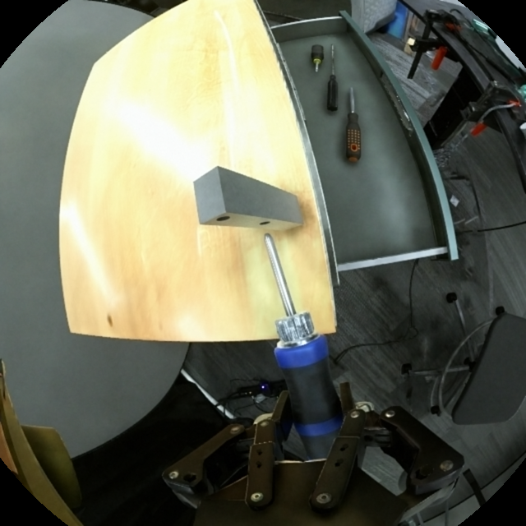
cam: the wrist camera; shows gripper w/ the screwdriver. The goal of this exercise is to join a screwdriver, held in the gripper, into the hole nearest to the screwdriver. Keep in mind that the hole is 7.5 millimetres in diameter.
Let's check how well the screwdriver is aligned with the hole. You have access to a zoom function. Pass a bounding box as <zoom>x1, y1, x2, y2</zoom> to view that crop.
<zoom>210, 190, 310, 290</zoom>
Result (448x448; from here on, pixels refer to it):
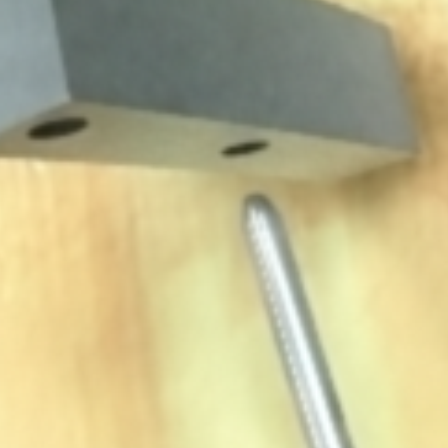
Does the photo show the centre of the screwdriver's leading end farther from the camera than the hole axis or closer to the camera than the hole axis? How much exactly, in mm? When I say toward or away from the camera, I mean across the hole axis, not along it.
Unclear from this view: somewhere between 3 mm closer and 9 mm farther. I'd look again from closer, or from another side.
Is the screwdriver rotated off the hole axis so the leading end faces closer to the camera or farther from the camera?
Farther
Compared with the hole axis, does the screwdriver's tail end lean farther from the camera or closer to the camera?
Closer
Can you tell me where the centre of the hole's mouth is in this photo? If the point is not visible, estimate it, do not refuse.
[245, 148]
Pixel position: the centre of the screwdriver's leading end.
[253, 196]
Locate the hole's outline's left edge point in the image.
[220, 154]
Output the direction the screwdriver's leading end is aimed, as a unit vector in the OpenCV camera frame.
[-0.27, -0.95, 0.16]
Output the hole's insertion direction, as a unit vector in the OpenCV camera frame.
[-0.21, -0.98, 0.04]
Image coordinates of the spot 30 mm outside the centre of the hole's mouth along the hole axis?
[287, 342]
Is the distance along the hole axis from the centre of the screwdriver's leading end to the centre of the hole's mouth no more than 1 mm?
No
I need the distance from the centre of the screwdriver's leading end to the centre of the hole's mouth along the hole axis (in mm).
7
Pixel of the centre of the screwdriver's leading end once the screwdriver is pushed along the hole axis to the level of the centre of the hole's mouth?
[243, 152]
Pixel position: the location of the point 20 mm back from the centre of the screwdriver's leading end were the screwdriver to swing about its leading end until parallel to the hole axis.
[281, 324]
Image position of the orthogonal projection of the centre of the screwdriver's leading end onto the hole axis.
[255, 193]
